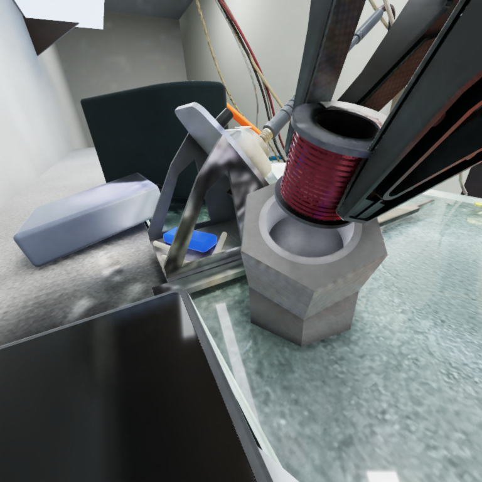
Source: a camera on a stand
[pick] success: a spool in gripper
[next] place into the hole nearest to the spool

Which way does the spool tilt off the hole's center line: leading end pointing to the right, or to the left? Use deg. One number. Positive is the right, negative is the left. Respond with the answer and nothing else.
-8.8
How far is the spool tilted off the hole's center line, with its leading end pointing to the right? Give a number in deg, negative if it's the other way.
-8.8
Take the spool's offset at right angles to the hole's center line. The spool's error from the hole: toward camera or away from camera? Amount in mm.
Away from camera, 5.0 mm.
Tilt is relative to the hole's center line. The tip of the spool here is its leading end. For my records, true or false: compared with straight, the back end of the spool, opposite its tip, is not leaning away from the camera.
False
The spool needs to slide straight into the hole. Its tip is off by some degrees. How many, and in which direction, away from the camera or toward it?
10.1 degrees, toward the camera.
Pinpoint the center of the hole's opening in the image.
(308, 220)
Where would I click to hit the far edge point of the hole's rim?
(314, 189)
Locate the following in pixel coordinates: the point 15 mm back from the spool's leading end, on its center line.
(332, 159)
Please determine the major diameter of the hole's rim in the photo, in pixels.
89
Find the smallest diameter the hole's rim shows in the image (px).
68
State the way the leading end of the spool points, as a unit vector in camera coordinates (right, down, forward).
[-0.08, 0.64, 0.76]
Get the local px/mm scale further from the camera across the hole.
2.1
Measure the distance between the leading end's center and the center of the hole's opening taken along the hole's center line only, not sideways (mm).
7.1
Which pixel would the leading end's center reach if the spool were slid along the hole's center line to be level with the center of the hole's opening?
(313, 210)
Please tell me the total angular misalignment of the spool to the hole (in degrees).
13.4
